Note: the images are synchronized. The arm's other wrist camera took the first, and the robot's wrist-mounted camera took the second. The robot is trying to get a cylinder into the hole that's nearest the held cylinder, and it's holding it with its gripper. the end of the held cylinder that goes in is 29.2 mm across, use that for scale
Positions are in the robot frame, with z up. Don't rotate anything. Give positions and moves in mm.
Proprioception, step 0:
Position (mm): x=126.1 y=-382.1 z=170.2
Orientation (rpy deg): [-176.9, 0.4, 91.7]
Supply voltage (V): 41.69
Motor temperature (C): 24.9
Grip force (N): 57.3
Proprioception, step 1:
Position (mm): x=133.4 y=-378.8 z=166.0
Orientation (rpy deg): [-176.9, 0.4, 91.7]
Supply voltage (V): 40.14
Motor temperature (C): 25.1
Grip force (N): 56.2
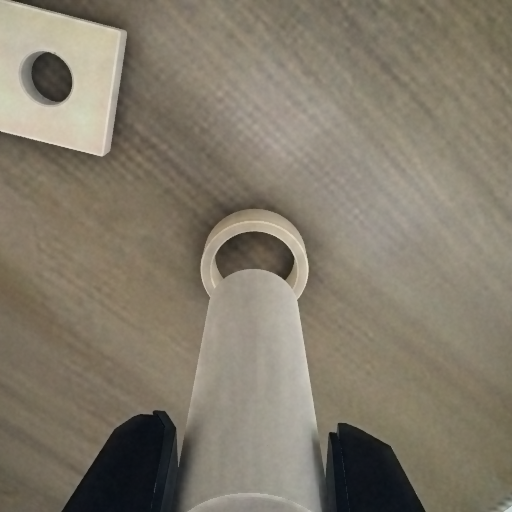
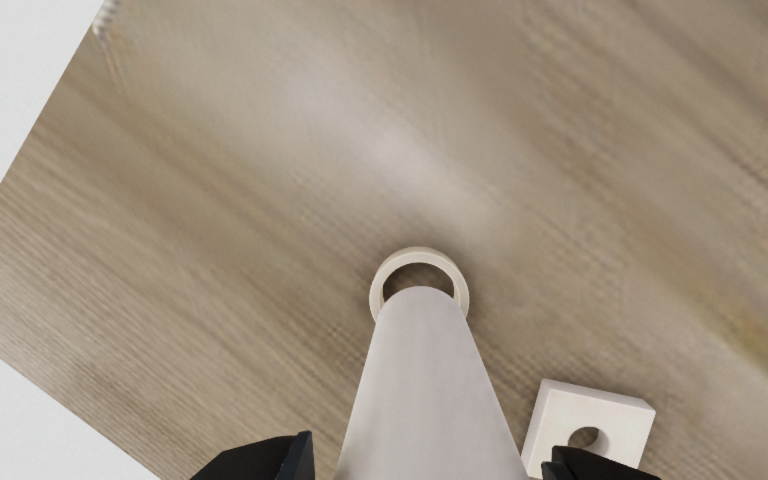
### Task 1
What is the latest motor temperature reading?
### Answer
25.1 C

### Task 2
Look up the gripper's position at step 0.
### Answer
x=126.1 y=-382.1 z=170.2
